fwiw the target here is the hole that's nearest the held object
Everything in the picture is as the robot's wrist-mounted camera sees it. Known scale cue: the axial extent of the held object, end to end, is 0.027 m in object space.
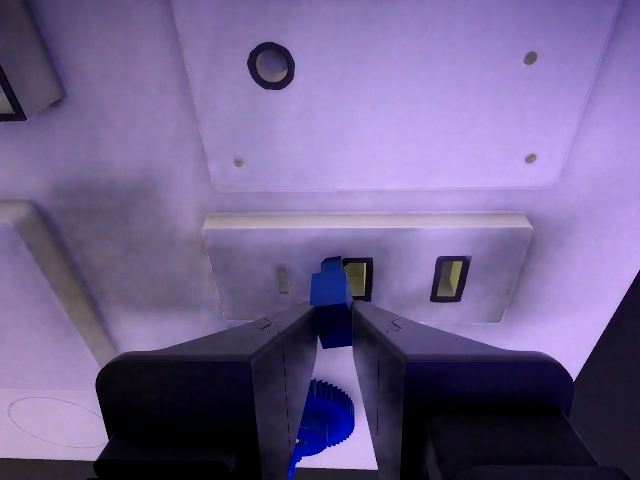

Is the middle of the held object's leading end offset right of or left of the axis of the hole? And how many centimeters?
Left, 0.7 cm
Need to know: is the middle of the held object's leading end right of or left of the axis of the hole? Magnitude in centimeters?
Left, 0.7 cm
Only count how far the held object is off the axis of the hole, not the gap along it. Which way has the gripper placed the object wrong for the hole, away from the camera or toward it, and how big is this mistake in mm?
Toward the camera, 5 mm.
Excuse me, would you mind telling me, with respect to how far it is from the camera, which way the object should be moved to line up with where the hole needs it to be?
Farther from the camera
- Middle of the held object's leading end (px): [334, 273]
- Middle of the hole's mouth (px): [352, 280]
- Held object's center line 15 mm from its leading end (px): [334, 301]
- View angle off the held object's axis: 41°
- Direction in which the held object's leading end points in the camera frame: [0.03, -0.59, 0.80]
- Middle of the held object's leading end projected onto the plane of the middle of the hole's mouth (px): [334, 272]
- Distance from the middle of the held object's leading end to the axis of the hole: 0.8 cm
